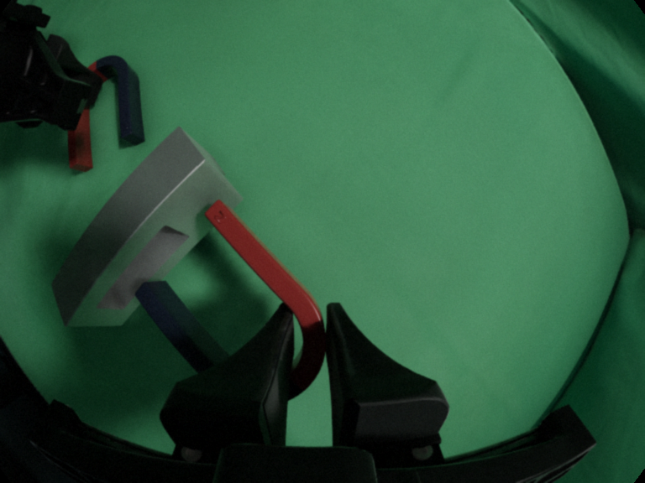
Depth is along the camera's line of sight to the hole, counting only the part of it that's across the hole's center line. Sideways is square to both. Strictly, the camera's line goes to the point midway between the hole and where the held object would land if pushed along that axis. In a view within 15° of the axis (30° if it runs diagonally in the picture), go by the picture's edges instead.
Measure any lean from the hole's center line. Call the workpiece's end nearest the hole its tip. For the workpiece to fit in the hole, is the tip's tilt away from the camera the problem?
No
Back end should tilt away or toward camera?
toward
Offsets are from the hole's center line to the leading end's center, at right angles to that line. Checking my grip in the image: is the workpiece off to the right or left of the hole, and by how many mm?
Right, 23 mm
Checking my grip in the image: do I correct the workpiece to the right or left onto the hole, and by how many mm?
Left, 23 mm
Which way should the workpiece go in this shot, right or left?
It should go left.
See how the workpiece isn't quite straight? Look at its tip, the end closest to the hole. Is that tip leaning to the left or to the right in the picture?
Left
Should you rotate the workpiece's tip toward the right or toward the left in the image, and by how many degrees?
Toward the right, 6.2°
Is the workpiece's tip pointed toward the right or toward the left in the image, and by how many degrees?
Toward the left, 6.2°
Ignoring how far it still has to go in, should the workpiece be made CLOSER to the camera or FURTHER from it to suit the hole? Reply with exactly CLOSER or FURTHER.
FURTHER
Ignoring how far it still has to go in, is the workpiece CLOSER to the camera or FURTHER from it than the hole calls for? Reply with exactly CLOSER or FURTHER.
CLOSER
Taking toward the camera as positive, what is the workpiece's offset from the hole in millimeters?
11 mm
